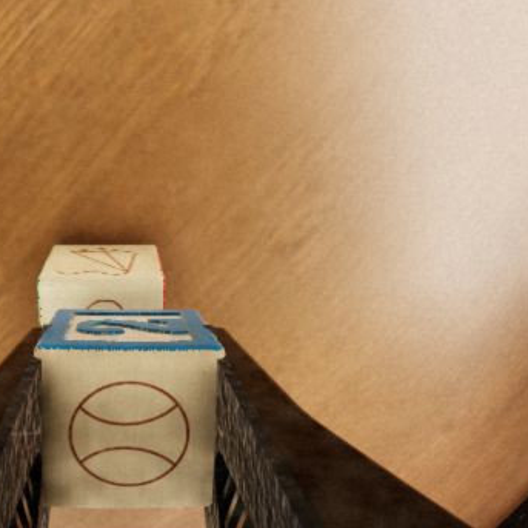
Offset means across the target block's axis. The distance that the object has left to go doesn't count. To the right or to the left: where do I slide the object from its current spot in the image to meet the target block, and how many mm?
To the left, 6 mm
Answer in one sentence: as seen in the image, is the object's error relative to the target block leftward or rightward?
Its error is rightward.
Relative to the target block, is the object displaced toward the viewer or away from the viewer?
Away from the viewer
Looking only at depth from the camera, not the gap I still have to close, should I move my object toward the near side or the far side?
Toward the near side.
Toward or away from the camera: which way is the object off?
Away from the camera
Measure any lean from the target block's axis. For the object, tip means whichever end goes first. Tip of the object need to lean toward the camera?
Yes
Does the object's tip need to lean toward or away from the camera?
It needs to lean toward the camera.
